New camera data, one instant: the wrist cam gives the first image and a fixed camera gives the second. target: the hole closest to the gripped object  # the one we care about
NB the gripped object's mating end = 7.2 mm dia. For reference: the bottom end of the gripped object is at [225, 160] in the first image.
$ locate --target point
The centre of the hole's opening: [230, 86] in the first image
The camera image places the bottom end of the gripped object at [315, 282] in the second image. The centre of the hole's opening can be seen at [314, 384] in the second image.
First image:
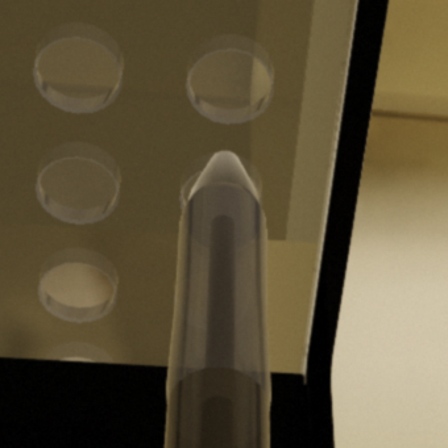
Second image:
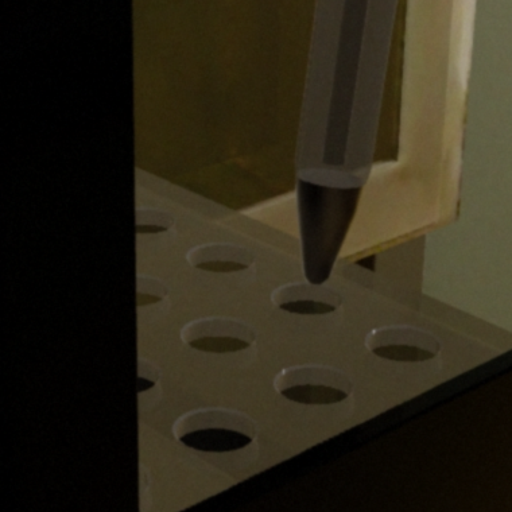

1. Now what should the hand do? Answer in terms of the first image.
Swing the gripped object's tail end 10 deg away from the camera, pivoting on its leading end. Then push it straight in.
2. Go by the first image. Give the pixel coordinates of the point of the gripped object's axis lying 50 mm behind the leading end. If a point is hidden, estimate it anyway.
[219, 381]
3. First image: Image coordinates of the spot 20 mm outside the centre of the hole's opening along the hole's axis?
[229, 179]
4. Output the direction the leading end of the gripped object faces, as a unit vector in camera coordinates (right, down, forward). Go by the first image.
[-0.03, -0.64, 0.77]
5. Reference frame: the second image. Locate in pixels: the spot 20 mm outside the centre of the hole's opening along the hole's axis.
[318, 258]
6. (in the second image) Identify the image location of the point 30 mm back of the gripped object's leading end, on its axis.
[346, 68]
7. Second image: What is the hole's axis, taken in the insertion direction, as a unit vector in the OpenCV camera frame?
[0.01, 0.87, 0.48]
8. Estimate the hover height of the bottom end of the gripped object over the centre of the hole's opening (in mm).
16.2 mm
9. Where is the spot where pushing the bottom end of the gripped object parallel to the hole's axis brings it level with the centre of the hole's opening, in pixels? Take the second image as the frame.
[312, 382]
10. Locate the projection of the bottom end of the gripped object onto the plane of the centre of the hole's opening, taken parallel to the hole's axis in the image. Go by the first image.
[226, 86]
